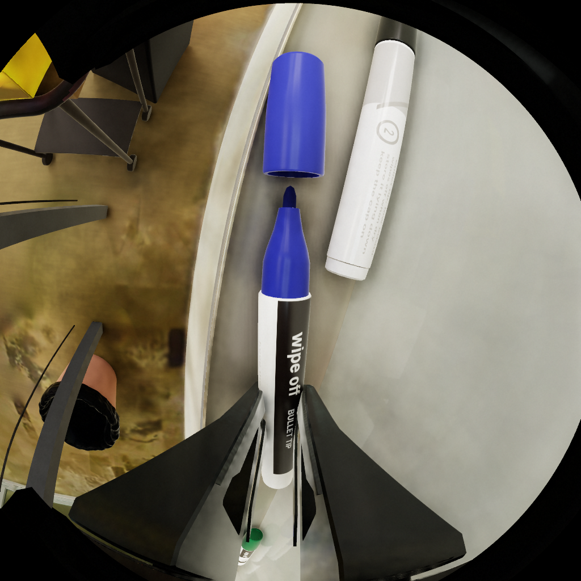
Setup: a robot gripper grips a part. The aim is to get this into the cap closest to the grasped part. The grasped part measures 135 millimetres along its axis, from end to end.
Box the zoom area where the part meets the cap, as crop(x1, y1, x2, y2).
crop(220, 140, 360, 280)
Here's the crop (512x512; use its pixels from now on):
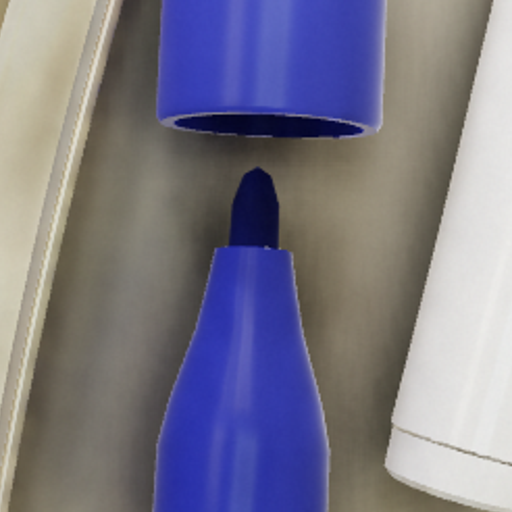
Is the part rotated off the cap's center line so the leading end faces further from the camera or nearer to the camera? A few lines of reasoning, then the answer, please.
Leading end at [257, 166]
20 mm back along its center line: [246, 394]
If it were straight, that would be at [248, 391]
The difference has a component of 4.9 px nearer to the camera
At about 2.05 px/mm, that's 4.9 / 2.05 = 2.4 mm
Its rear end leans asin(2.4 / 20) = 7° that way, so its leading end points further from the camera
Answer: Further
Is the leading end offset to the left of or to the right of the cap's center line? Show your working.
Leading end at [257, 166], cap at [268, 125]
Gap along the axis ≈ 3.1 mm
Pushed straight in, it lands at [259, 131]
Its miss has a component of 9.2 px to the left
Scale that way ≈ 12.11 px/mm
Offset = 9.2 / 12.11 = 0.8 mm
Answer: Left
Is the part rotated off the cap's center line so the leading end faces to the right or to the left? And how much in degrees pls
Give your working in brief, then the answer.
Leading end at [257, 166]
20 mm back along its center line: [246, 394]
If it were straight, that would be at [248, 391]
The difference has a component of 2.0 px to the left
At about 11.42 px/mm, that's 2.0 / 11.42 = 0.2 mm
Its rear end leans asin(0.2 / 20) = 1° that way, so its leading end points to the right
Answer: 1° right
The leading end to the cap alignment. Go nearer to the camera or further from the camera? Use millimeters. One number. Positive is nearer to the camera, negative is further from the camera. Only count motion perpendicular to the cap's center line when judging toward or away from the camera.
5.0
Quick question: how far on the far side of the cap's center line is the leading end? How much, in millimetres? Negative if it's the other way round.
5.0
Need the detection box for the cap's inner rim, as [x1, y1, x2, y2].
[173, 113, 363, 135]
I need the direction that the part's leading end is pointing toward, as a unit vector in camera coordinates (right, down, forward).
[0.05, -0.97, -0.23]
